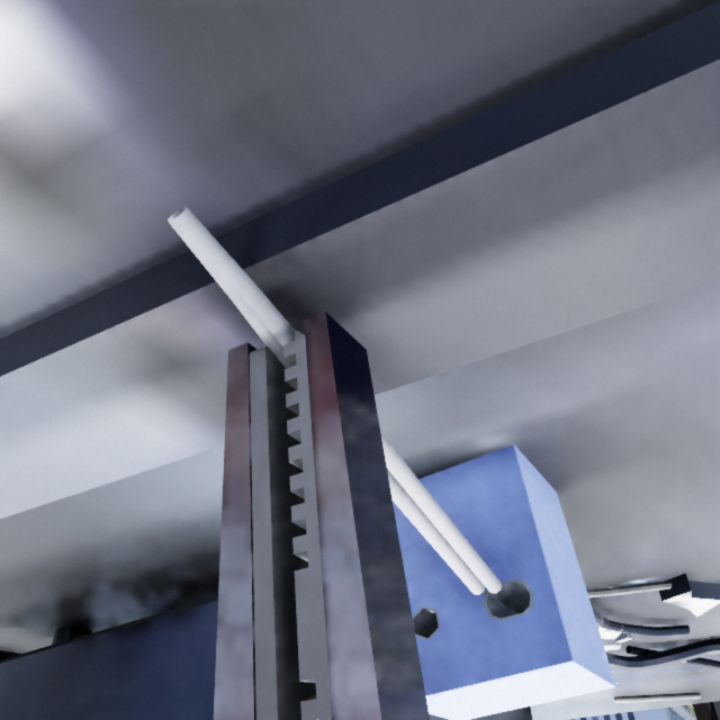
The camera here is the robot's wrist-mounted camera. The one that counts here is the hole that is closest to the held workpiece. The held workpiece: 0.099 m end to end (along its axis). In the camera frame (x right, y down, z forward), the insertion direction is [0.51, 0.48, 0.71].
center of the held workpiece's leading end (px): x=487, y=588
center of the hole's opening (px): x=508, y=599
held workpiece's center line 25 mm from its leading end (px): x=433, y=523
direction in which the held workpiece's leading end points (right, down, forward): [0.50, 0.67, 0.55]

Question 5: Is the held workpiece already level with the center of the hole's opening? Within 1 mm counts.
no
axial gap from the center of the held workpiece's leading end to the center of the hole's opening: 8 mm
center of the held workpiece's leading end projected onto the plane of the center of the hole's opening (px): x=501, y=597

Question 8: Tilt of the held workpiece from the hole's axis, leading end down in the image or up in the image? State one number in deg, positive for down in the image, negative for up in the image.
14

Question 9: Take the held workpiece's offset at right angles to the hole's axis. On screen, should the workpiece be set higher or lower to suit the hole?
lower

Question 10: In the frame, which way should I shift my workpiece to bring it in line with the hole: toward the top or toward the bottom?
bottom

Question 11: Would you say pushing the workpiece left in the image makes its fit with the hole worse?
Yes

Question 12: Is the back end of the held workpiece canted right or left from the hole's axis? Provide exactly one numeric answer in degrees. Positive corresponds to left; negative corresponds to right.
1
